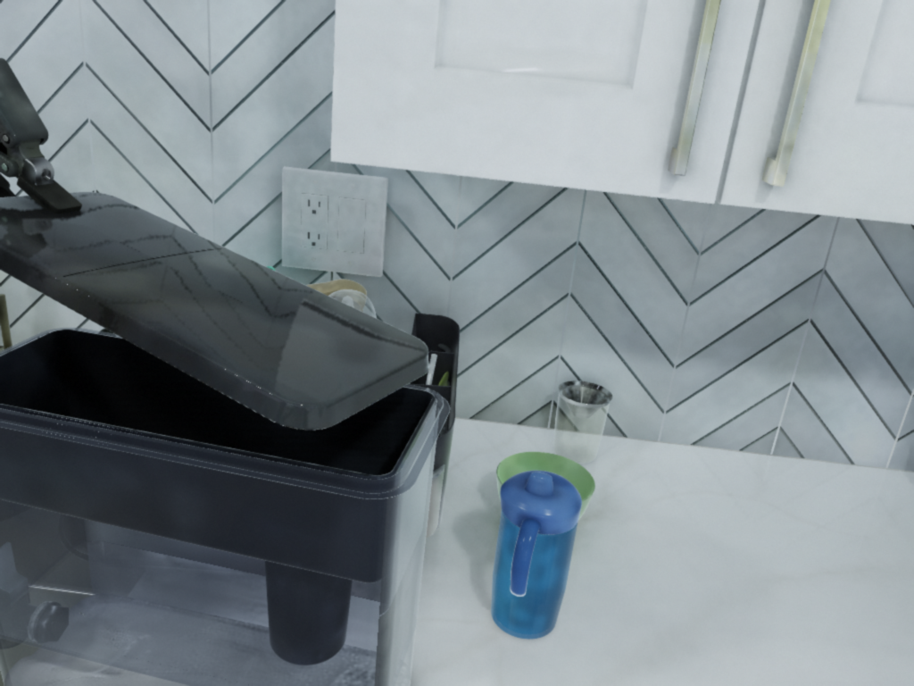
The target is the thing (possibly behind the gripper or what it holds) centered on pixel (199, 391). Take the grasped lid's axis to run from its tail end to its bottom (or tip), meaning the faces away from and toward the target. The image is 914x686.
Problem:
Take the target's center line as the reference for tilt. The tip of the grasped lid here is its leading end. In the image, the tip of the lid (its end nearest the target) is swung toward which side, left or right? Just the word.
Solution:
left
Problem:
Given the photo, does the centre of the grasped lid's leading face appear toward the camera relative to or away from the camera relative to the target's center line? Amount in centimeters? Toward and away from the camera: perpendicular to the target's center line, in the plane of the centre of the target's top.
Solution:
away, 1.06 cm
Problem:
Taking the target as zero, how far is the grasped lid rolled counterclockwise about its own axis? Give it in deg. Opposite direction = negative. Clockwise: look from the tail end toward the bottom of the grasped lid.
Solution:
-16
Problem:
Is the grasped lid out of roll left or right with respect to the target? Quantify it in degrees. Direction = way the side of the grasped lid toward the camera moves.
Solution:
left, 16°
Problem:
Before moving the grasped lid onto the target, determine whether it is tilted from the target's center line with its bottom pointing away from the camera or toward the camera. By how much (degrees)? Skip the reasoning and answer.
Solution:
away, 5°
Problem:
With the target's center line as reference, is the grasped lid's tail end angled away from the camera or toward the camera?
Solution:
toward
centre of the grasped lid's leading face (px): (180, 294)
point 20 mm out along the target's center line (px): (198, 362)
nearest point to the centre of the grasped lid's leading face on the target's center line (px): (196, 300)
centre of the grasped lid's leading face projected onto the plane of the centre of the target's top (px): (184, 385)
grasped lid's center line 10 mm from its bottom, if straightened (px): (179, 278)
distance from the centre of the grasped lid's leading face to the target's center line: 1.39 cm
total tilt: 10°
